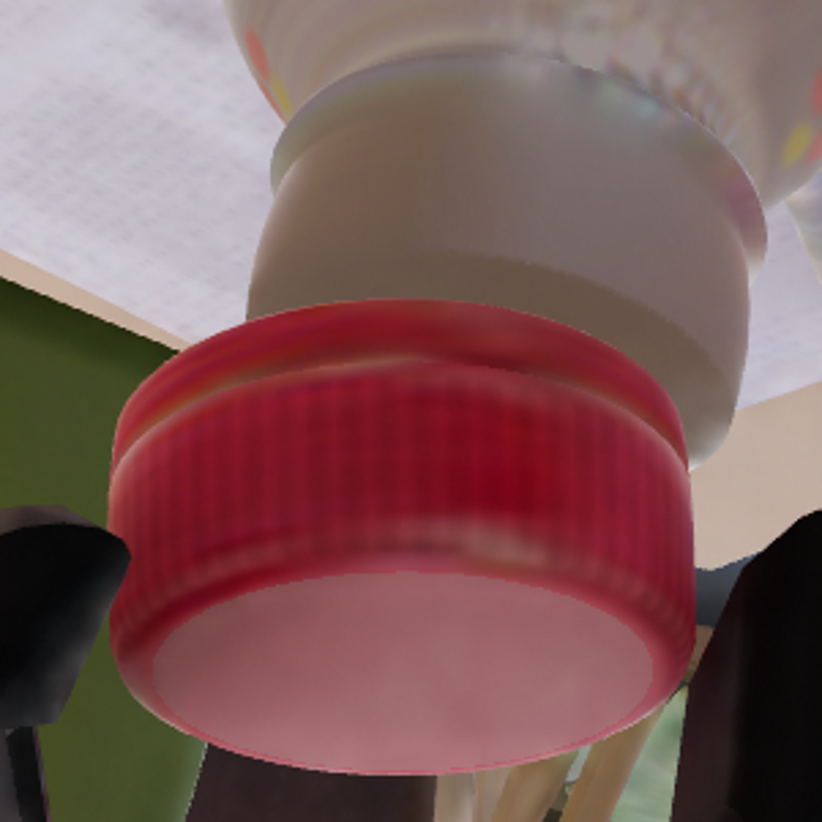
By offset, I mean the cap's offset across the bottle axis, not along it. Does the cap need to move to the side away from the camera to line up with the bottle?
Yes
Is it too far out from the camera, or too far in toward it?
Too far in toward the camera, 1.2 mm.
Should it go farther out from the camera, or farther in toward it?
Farther out from the camera, 1.2 mm.
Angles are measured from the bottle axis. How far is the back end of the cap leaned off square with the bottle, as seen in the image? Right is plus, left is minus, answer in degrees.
11°
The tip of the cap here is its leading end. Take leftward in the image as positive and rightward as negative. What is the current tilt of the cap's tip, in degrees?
11°
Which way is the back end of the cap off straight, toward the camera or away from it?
Toward the camera, by 4°.
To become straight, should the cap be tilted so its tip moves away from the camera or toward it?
It should be tilted so its tip moves toward the camera.
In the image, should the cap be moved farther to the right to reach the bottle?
Yes
